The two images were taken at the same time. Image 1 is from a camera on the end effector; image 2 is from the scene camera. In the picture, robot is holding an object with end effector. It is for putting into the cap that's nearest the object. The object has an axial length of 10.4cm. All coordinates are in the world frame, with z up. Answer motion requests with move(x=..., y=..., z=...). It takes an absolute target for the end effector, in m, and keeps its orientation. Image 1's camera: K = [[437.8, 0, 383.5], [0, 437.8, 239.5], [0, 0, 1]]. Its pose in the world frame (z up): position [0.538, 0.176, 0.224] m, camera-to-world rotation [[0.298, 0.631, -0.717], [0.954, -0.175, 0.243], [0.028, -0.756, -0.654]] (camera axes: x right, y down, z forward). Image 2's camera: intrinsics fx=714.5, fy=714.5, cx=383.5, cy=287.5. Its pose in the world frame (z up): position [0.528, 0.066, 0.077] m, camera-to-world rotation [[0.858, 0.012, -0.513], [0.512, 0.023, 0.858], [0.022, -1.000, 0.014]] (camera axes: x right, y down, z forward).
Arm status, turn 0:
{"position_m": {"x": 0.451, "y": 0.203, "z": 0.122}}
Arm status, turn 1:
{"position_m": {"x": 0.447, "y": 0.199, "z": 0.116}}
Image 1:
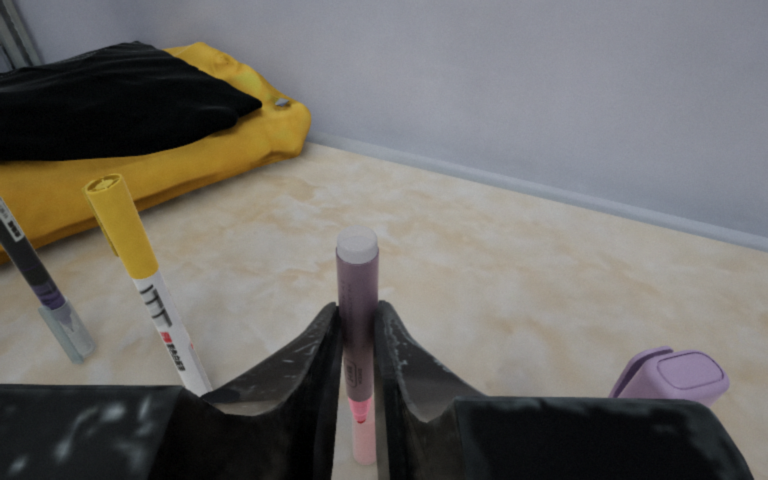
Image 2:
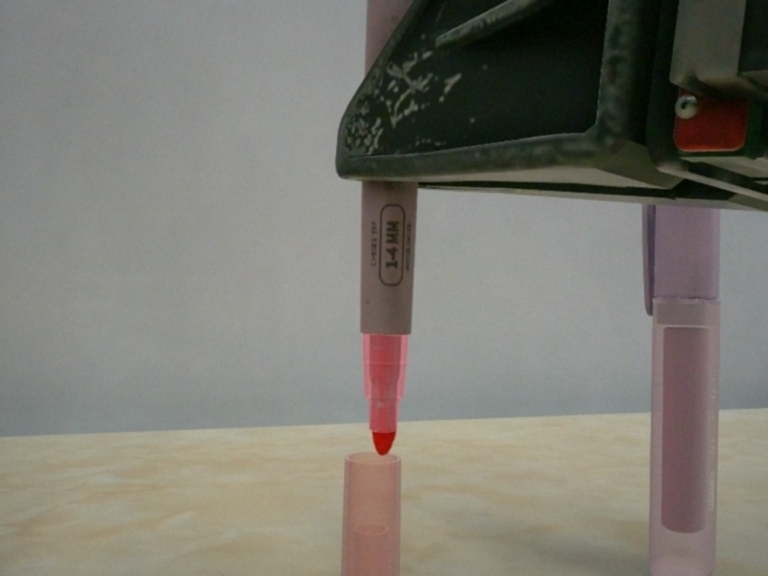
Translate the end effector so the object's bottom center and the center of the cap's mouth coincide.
move(x=0.442, y=0.203, z=0.114)
